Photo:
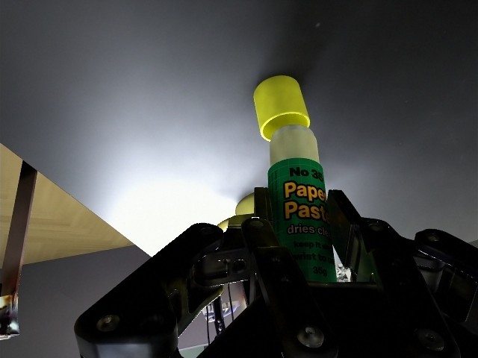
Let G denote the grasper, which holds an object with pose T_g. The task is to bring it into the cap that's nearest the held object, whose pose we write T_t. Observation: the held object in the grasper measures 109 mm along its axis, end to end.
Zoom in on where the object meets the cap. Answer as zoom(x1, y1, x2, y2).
zoom(180, 80, 410, 310)
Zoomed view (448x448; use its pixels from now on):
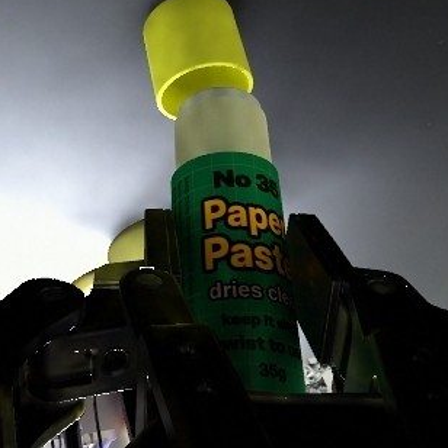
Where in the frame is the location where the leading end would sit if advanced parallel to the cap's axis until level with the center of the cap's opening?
[212, 86]
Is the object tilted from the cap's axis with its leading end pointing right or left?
Right
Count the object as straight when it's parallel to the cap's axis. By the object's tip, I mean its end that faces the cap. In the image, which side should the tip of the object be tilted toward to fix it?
Left
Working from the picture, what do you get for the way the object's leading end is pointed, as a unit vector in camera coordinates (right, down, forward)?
[0.03, -0.86, 0.52]
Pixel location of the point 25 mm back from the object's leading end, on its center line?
[224, 182]
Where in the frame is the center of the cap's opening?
[205, 94]
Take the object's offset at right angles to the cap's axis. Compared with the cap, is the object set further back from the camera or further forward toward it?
Further forward
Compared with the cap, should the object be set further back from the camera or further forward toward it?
Further back
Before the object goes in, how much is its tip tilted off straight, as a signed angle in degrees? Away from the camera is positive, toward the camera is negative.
+6°
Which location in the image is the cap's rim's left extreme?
[162, 106]
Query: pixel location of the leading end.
[218, 112]
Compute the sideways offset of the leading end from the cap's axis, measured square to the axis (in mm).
3.8
